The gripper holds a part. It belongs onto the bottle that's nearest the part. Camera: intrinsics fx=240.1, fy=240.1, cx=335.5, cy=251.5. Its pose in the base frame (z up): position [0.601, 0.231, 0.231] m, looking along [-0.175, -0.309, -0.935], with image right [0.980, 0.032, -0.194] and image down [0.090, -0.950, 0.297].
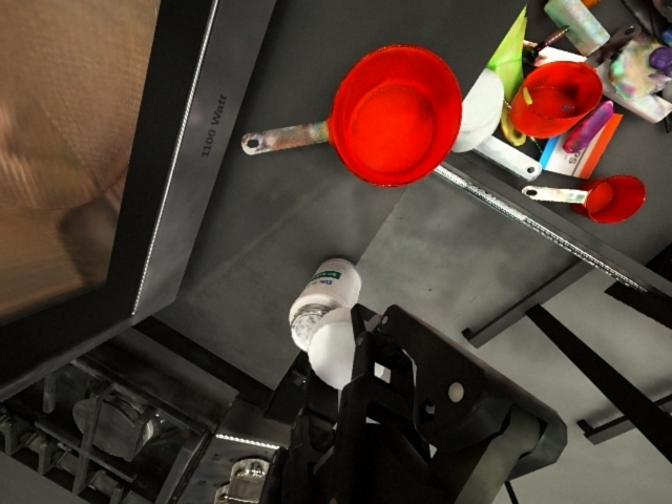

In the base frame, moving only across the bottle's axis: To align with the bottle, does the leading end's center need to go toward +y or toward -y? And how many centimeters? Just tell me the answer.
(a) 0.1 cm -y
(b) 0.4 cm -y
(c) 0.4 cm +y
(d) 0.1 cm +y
b
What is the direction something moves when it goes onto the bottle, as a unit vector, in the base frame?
[0.00, 0.00, -1.00]
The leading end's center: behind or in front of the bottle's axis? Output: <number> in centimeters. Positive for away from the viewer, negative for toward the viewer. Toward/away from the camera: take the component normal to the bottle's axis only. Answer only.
-1.0
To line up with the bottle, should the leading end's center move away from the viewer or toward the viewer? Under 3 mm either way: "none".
away
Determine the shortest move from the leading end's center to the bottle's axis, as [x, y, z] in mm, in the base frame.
[-27.0, -3.7, 0.0]
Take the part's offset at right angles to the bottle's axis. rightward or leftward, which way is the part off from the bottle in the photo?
rightward
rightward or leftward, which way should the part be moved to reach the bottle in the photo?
leftward
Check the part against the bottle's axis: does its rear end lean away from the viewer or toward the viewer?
toward
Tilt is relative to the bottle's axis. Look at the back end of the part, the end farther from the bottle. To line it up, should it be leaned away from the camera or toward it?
Away
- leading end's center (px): (349, 340)
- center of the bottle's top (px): (315, 334)
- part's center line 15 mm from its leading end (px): (346, 353)
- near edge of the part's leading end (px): (361, 309)
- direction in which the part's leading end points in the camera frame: [0.19, -0.18, 0.97]
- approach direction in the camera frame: [0.19, -0.30, 0.93]
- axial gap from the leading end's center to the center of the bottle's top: 0.6 cm
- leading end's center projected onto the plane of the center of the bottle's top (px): (350, 335)
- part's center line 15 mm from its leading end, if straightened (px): (346, 355)
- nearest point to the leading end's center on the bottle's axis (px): (312, 339)
